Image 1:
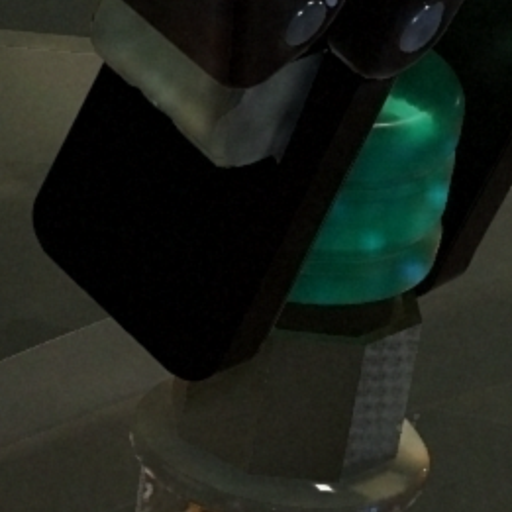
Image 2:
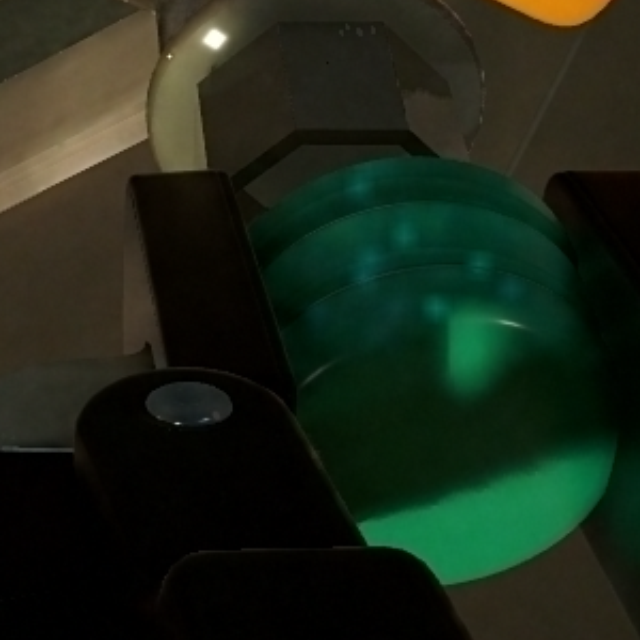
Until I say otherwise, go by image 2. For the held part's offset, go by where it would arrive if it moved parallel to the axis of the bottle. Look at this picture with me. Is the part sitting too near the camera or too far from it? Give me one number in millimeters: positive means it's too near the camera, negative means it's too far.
-1.7 mm

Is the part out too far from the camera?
Yes

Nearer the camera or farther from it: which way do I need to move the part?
Nearer the camera.

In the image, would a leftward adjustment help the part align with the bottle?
Yes

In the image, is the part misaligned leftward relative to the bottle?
No
